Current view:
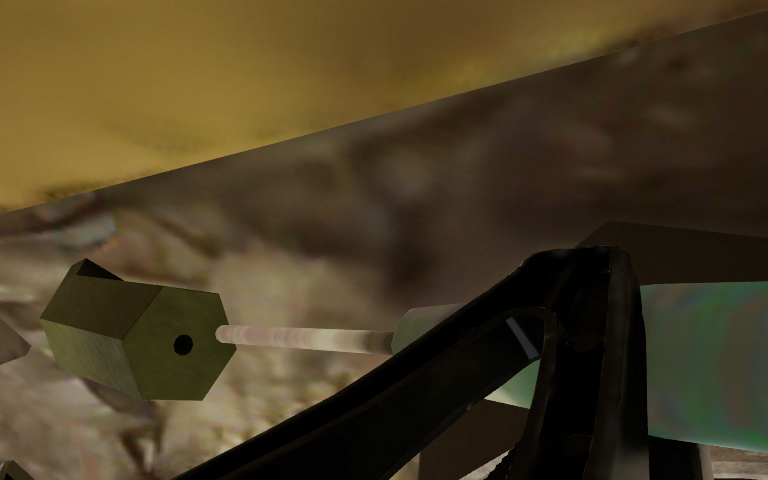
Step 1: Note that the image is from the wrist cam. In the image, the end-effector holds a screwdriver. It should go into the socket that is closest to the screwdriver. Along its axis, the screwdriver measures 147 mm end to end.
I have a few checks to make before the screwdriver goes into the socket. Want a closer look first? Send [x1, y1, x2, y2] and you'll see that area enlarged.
[120, 250, 310, 440]
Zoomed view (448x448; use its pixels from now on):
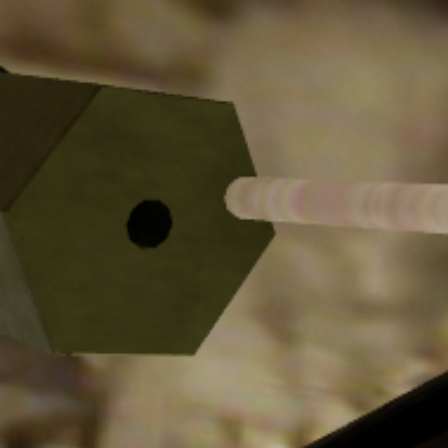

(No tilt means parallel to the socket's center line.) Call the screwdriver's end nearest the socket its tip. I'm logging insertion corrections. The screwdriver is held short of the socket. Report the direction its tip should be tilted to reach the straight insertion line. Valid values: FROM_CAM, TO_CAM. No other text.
TO_CAM

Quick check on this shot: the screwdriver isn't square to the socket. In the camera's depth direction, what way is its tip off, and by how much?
Away from the camera, 2°

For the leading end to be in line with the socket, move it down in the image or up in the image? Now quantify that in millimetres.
4.2 mm down

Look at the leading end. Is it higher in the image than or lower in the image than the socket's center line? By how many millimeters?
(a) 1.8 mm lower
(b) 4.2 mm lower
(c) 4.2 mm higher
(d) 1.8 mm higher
c

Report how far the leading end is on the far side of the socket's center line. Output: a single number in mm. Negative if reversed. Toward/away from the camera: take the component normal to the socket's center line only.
3.2

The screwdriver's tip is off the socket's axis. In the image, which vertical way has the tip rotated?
Down

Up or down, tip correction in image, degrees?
Up 4°

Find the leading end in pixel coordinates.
[235, 197]

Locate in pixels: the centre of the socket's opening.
[149, 224]

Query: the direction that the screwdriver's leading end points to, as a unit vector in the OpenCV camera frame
[-0.68, 0.07, 0.73]

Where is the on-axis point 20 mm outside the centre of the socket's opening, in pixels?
[261, 250]

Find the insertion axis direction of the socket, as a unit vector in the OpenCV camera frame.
[-0.70, -0.01, 0.72]

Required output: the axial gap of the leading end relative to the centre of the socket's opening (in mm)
8.6

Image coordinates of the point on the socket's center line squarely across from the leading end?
[195, 235]

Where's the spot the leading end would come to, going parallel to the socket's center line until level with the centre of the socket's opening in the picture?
[189, 187]

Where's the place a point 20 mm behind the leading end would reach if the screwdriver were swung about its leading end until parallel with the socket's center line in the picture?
[358, 221]
